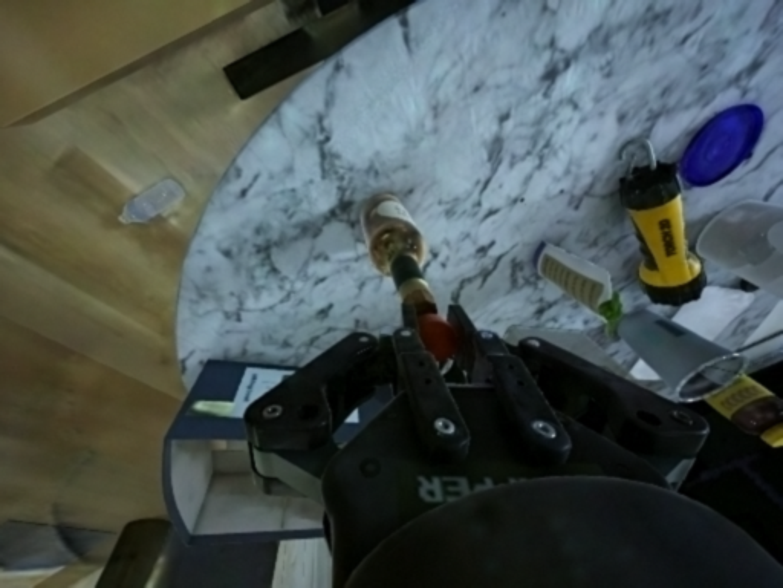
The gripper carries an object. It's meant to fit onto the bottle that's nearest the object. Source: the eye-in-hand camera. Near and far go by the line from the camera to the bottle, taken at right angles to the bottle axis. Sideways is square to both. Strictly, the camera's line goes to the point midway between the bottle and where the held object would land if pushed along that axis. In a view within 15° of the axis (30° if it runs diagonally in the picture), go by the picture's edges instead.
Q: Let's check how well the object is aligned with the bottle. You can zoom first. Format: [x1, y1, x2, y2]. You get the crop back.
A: [350, 240, 510, 400]
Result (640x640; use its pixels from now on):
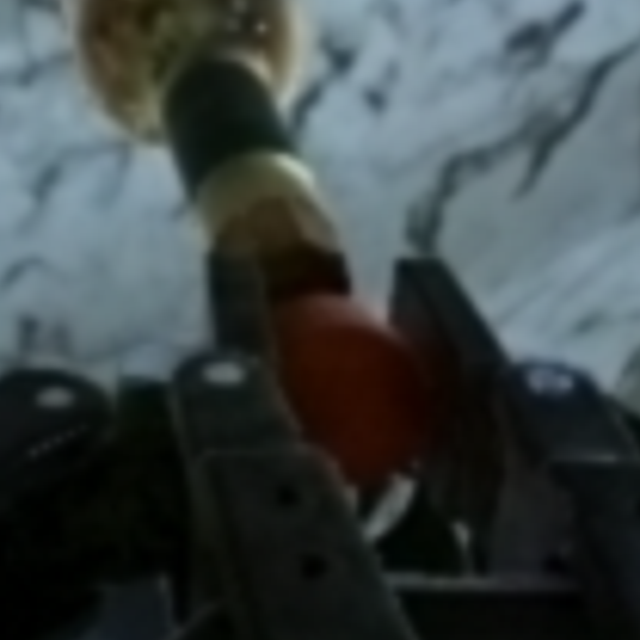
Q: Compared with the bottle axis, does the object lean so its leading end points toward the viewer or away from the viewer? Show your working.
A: Leading end at (320, 368)
20 mm back along its center line: (348, 419)
If it were straight, that would be at (361, 469)
The difference has a component of 41.2 px toward the viewer
At about 5.21 px/mm, that's 41.2 / 5.21 = 7.9 mm
Its rear end leans asin(7.9 / 20) = 23° that way, so its leading end points away from the viewer
Final answer: away
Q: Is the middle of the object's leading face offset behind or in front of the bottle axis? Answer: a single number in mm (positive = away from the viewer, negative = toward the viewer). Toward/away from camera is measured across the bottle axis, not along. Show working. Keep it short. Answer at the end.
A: Leading end at (320, 368), bottle at (292, 291)
Gap along the axis ≈ 11.0 mm
Pushed straight on, it lands at (301, 320)
Its miss has a component of 29.8 px away from the viewer
Scale that way ≈ 4.95 px/mm
Offset = 29.8 / 4.95 = 6.0 mm
Final answer: 6.0
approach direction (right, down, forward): [-0.16, -0.56, 0.82]
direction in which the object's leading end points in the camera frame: [-0.05, -0.20, 0.98]
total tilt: 23°
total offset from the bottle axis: 6.0 mm
